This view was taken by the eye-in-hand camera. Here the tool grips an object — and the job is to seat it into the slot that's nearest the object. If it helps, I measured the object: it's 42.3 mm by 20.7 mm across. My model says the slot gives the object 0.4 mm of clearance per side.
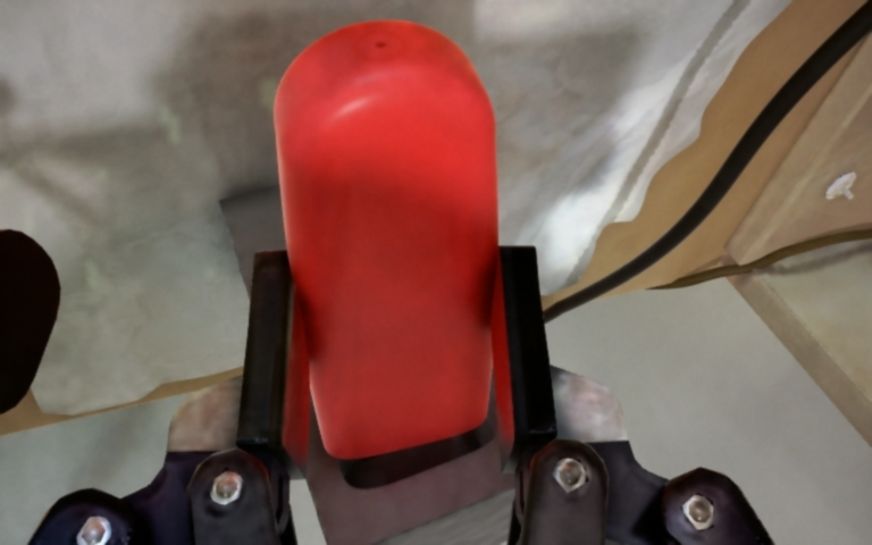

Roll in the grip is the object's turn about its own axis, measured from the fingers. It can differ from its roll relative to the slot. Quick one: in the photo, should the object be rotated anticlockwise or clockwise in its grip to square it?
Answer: It should be rotated clockwise in its grip.

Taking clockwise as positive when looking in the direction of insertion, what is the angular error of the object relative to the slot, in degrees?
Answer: 8°

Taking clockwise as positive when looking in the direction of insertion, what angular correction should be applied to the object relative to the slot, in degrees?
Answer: -8°

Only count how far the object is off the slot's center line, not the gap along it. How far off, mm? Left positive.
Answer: 3.4 mm

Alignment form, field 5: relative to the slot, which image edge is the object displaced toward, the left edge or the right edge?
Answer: Left edge

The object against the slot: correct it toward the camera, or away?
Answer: toward the camera

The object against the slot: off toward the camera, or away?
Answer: away
